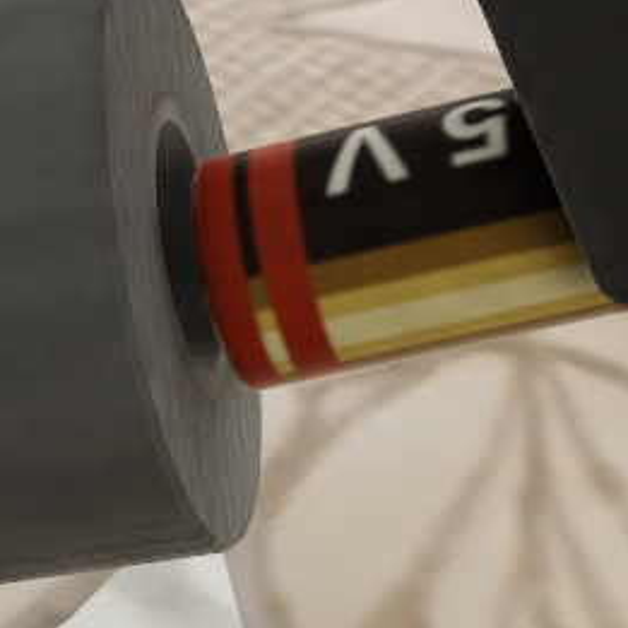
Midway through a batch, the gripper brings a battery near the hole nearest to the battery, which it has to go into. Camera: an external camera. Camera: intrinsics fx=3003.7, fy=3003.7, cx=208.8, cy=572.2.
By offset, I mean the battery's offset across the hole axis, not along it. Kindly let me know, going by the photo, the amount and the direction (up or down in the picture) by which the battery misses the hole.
Down, 2.1 mm
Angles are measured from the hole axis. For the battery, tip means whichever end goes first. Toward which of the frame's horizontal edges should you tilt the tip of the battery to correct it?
Toward the top edge
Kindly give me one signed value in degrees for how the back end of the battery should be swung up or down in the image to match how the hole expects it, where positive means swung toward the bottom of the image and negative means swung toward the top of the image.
+3°
